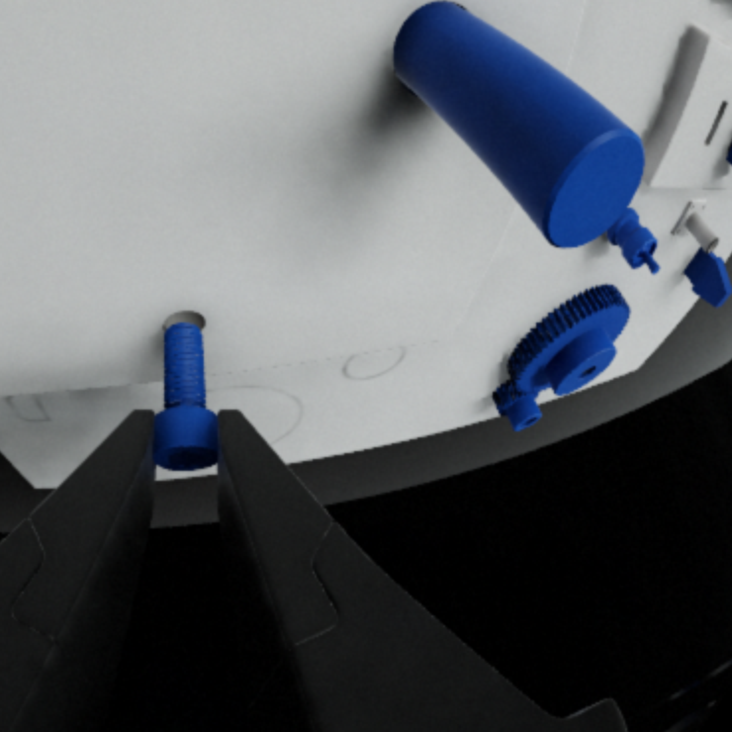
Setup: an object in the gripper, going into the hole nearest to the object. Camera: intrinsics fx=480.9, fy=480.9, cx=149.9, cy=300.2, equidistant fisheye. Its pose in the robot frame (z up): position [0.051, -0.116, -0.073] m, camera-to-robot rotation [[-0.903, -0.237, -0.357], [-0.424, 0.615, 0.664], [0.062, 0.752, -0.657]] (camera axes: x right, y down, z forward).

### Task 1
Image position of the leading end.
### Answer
(183, 334)
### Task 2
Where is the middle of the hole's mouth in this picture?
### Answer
(184, 325)
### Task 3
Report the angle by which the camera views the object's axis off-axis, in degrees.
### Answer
53
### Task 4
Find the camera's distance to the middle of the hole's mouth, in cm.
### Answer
10.3 cm
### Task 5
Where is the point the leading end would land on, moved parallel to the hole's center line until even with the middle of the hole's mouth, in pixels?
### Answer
(182, 325)
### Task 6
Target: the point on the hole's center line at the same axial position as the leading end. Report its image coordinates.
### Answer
(185, 334)
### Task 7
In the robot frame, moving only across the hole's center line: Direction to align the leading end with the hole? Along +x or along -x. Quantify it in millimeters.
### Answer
0 mm
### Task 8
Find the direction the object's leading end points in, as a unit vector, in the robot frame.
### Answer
[-0.07, -0.04, -1.00]
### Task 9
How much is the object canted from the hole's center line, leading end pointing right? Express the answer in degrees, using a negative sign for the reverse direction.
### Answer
5
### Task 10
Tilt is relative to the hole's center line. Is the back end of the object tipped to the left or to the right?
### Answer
left
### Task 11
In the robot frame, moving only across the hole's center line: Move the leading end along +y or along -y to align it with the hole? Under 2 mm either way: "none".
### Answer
none
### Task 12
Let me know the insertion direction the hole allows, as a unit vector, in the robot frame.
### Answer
[0.00, 0.00, -1.00]
